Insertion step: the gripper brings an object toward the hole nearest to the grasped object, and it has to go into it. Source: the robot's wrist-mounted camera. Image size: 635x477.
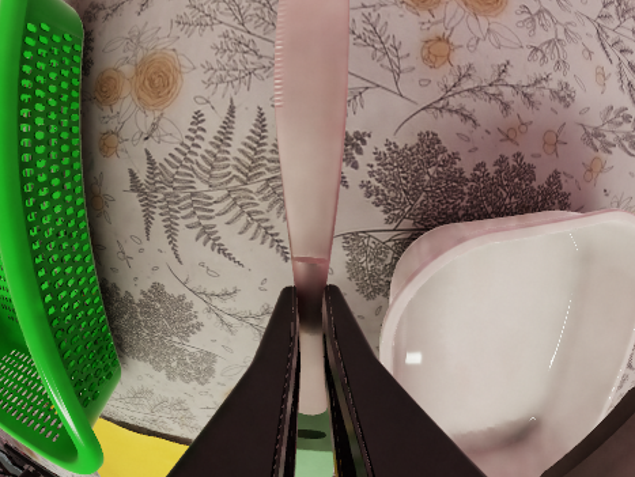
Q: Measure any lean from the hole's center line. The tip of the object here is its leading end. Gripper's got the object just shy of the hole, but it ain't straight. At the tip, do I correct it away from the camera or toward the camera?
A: Toward
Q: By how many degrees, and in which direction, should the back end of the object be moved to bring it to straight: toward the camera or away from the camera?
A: 17.4°, away from the camera
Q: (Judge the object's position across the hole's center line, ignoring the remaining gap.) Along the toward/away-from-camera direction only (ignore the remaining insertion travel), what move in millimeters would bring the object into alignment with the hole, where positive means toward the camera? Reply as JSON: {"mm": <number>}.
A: {"mm": -5}
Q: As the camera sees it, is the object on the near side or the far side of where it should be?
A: the near side
